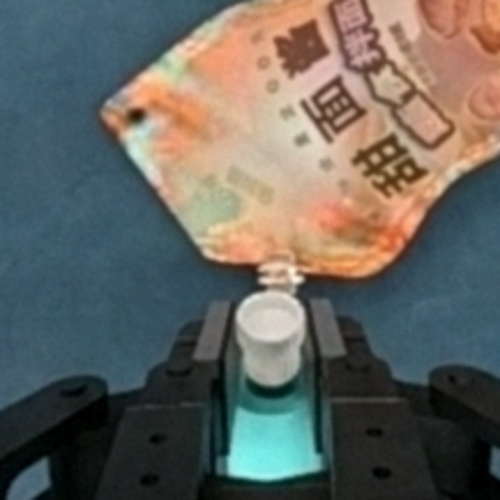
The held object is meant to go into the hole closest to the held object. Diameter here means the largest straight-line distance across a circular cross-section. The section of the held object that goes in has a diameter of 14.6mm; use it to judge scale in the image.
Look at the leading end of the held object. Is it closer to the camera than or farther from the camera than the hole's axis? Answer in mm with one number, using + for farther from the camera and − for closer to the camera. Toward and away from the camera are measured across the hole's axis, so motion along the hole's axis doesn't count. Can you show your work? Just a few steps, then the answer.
Leading end at (272, 363), hole at (272, 380)
Gap along the axis ≈ 8.3 mm
Pushed straight in, it lands at (272, 388)
Its miss has a component of 7.7 px closer to the camera
Scale that way ≈ 2.46 px/mm
Offset = 7.7 / 2.46 = 3.1 mm
Answer: -3.1
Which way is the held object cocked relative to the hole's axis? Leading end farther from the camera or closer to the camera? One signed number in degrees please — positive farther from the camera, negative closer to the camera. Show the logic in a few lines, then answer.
If it were straight, the held object would be seen about 51° from end-on
It's seen about 38° from end-on
Its tail end leans 51 - 38 = 13° closer to the camera, so its leading end points farther from the camera
Answer: 13
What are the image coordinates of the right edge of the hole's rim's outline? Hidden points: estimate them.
(300, 379)
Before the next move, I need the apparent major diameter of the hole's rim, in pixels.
55 px
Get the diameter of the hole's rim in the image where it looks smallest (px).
37 px
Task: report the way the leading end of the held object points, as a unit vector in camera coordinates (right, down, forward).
[0.01, 0.78, 0.62]
